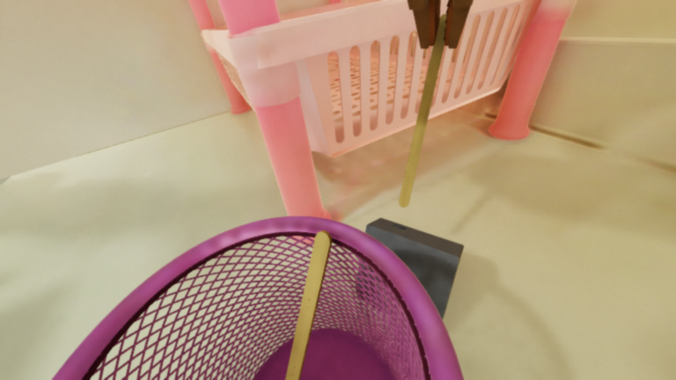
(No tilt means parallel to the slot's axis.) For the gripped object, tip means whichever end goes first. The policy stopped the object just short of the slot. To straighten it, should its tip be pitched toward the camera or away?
Its tip should be pitched away from the camera.
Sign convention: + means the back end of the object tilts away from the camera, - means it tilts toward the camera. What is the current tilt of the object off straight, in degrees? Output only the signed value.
+8
